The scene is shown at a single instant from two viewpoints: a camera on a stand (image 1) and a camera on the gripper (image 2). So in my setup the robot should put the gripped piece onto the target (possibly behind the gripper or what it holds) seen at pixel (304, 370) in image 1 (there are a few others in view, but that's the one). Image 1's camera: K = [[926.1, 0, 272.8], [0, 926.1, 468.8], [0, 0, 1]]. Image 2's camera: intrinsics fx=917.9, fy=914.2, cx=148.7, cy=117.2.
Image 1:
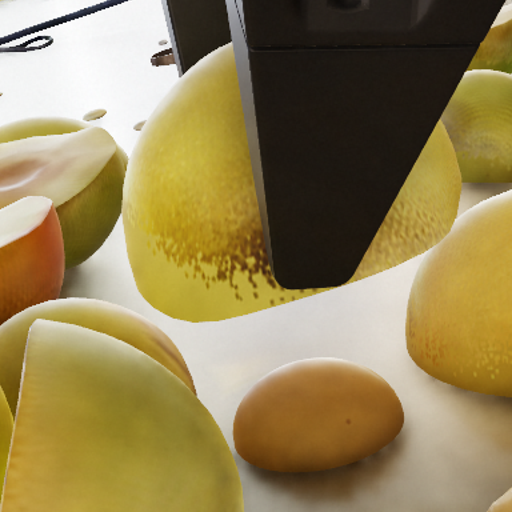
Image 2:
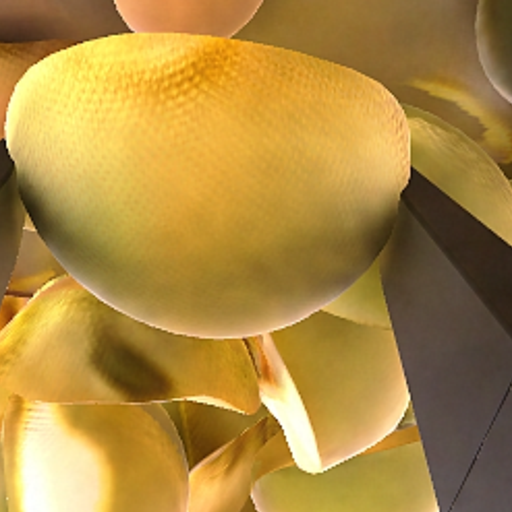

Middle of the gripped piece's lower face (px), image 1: [293, 232]
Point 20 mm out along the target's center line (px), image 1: [283, 275]
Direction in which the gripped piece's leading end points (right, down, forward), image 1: [0.27, 0.79, 0.55]
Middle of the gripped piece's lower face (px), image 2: [203, 139]
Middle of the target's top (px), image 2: [188, 23]
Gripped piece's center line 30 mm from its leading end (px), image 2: [196, 314]
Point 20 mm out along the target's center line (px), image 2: [184, 108]
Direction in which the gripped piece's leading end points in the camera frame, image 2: [0.07, -0.83, 0.55]
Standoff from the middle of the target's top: 0.028 m
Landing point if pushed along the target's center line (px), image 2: [206, 13]
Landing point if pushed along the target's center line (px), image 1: [322, 373]
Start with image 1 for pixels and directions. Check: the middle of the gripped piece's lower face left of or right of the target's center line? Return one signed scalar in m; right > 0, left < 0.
0.003
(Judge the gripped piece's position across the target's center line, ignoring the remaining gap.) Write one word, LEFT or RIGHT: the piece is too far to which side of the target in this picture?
RIGHT
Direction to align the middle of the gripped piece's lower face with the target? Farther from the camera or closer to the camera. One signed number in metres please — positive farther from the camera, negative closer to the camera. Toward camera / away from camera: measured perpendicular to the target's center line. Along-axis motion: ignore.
0.003
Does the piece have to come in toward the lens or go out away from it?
out
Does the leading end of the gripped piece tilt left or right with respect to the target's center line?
Right
